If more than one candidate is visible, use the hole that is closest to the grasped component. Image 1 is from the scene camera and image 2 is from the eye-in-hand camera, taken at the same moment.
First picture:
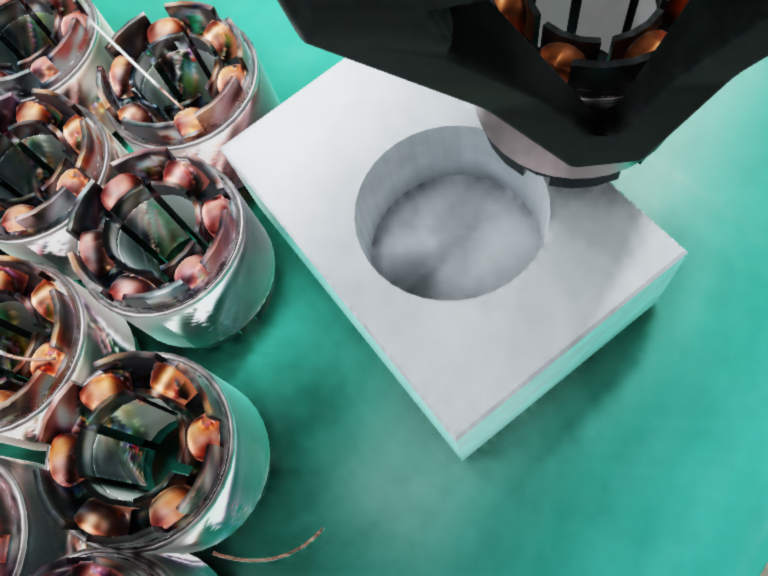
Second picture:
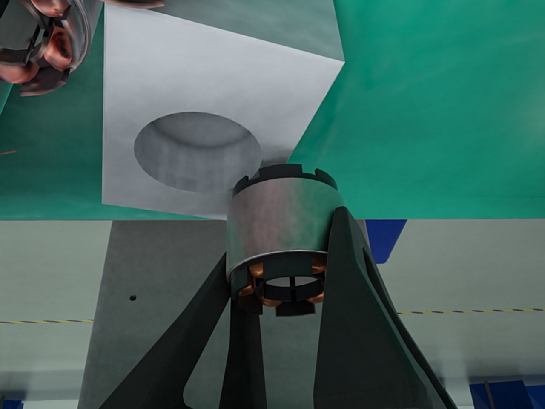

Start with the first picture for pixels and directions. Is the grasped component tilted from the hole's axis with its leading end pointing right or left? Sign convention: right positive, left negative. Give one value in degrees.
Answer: -1

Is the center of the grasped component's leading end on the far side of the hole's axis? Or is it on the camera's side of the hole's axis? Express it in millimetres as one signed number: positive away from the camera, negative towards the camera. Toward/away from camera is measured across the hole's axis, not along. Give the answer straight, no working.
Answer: 21.3

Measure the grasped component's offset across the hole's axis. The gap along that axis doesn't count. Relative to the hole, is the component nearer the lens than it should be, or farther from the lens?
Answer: Farther

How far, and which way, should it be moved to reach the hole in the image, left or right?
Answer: 26.9 mm left

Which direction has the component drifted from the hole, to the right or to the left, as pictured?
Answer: It has drifted to the right.

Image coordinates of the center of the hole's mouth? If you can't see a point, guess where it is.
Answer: (450, 208)

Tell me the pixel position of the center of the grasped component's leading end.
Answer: (571, 109)

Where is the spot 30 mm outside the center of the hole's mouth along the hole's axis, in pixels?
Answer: (441, 139)

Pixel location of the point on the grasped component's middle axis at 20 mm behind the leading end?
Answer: (583, 51)

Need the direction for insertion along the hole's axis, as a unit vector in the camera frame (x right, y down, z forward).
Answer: [0.15, 0.35, 0.92]

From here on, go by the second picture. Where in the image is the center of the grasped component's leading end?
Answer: (284, 195)

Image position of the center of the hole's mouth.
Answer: (199, 157)

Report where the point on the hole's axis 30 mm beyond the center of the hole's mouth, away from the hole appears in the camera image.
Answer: (194, 227)

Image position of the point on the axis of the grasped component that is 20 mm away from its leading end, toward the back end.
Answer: (288, 242)

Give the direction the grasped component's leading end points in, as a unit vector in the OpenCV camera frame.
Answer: [-0.05, -0.85, 0.53]

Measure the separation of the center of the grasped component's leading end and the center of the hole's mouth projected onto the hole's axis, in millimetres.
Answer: 9.3

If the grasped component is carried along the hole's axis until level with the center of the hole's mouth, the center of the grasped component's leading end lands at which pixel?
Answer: (283, 176)

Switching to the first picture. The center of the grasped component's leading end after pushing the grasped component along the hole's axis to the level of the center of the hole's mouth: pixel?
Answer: (567, 132)
